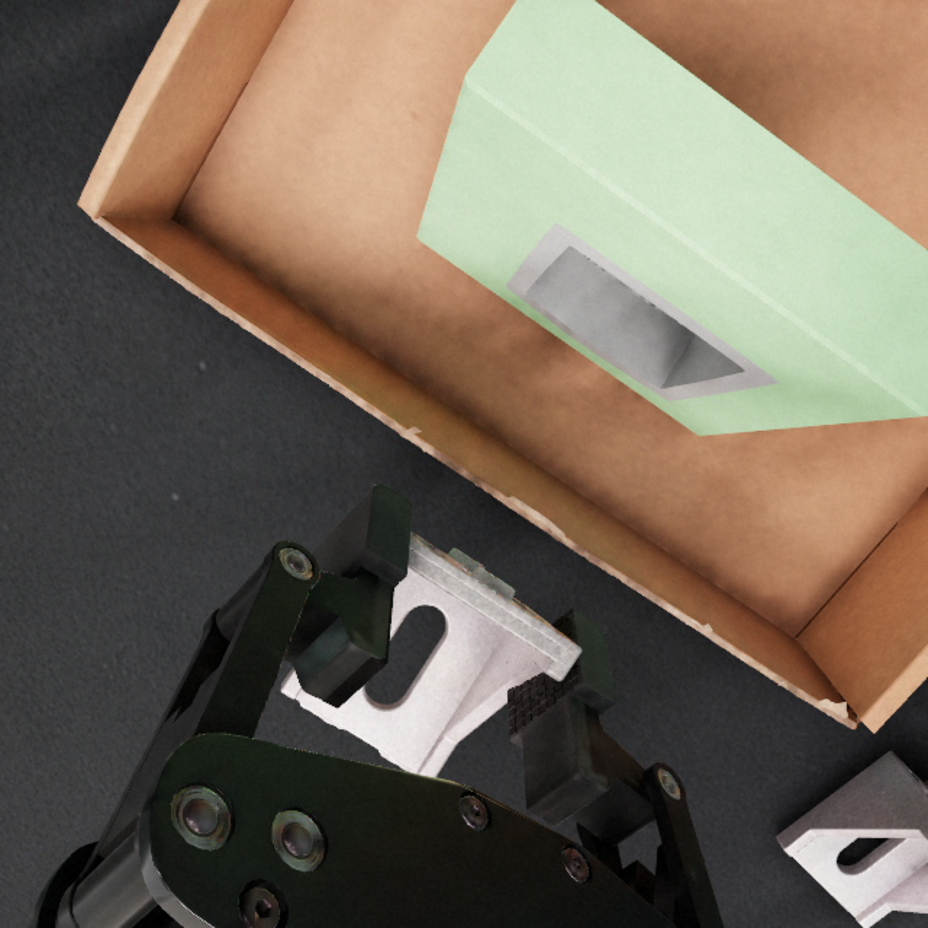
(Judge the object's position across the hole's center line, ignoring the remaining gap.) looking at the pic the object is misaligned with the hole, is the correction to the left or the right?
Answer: to the left
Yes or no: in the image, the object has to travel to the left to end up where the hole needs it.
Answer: Yes
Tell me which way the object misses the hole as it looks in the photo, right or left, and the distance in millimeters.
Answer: Right, 2.7 millimeters
